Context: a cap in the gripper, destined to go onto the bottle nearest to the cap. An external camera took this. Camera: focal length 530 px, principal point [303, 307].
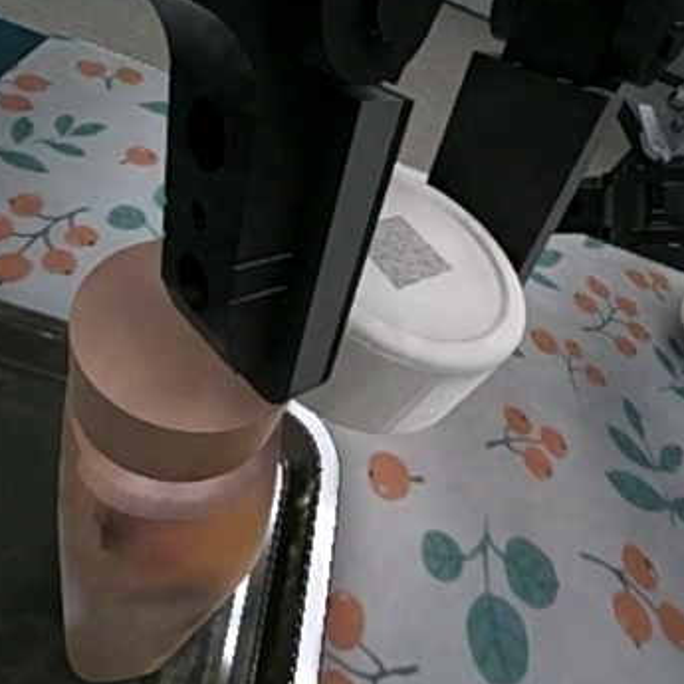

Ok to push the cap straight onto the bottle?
No. Swing the cap's top 3° to the left, pivoting on its leading end. Shift the cap 22 mm to the left and 11 mm toward the viewer. Then push it straight on.

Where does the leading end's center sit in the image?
[353, 321]

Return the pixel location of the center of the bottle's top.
[198, 322]

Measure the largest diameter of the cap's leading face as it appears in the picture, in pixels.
253

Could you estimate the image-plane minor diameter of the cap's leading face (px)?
172

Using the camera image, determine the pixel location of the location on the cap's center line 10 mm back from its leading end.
[381, 282]

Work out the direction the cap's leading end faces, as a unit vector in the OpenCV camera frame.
[-0.37, 0.62, 0.70]

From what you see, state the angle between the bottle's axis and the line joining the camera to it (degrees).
38

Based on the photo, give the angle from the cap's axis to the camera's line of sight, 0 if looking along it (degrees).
47

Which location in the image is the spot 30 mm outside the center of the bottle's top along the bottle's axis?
[243, 166]

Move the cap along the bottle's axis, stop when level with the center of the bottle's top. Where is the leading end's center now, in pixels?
[345, 333]

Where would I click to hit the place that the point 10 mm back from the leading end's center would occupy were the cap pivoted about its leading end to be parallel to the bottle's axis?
[378, 281]

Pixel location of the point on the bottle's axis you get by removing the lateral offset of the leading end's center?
[202, 308]

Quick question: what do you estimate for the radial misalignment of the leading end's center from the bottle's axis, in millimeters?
25
